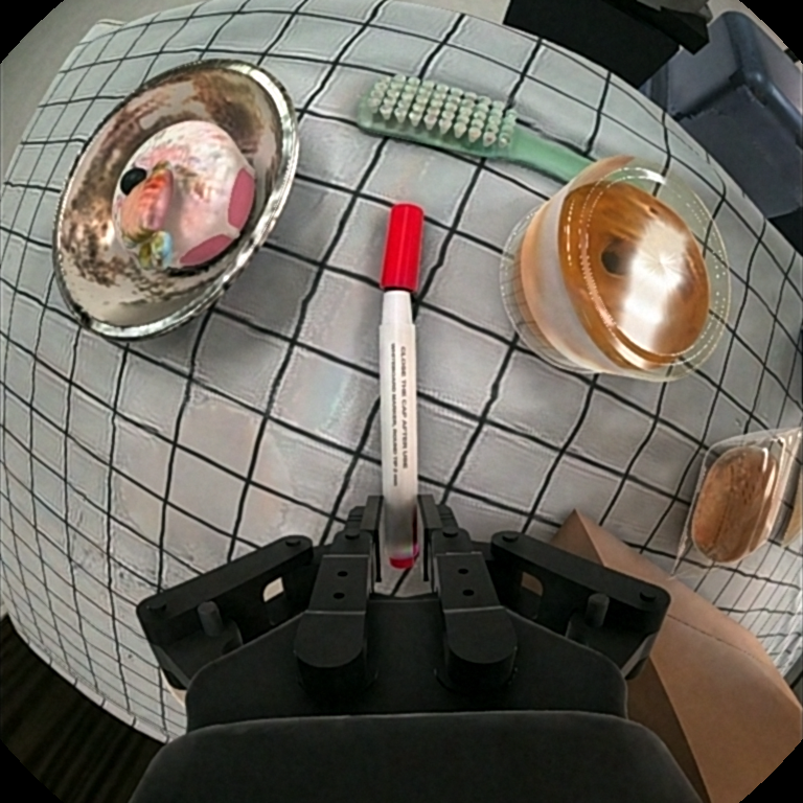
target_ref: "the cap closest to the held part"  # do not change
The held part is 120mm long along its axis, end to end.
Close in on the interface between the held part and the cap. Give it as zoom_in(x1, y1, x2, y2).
zoom_in(320, 250, 470, 400)
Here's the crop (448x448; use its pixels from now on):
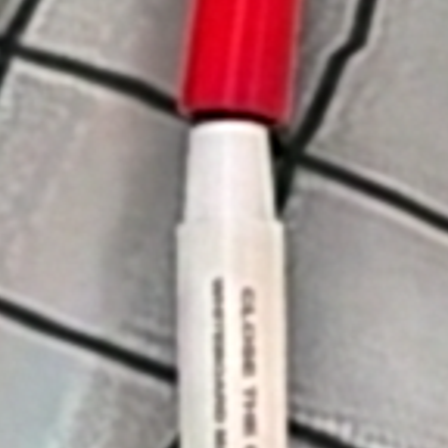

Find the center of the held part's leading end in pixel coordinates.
(228, 129)

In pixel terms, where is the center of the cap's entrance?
(233, 117)

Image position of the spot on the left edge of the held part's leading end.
(189, 130)

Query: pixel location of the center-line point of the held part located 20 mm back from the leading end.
(230, 267)

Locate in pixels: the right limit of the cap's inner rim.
(279, 123)

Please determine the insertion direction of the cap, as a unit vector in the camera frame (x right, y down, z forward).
[0.11, -0.98, -0.16]

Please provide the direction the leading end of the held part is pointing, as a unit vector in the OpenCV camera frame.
[-0.02, -1.00, -0.04]

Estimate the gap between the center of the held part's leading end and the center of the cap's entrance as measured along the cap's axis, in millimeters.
2

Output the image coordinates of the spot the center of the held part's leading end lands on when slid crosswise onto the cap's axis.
(231, 131)

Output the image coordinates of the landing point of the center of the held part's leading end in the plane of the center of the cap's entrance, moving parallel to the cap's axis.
(229, 115)

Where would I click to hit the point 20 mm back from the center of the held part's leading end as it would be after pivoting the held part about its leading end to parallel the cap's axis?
(212, 268)

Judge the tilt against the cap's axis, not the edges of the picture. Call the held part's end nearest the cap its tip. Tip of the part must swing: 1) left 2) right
2

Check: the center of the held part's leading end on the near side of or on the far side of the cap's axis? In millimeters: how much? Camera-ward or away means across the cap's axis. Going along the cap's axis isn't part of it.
Can't tell exactly from this view: probably between 5 mm to the near side and 9 mm to the far side. A closer look or another angle would help.

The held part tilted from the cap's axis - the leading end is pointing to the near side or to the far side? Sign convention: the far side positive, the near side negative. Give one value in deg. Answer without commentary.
7.4

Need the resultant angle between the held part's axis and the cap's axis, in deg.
10.2
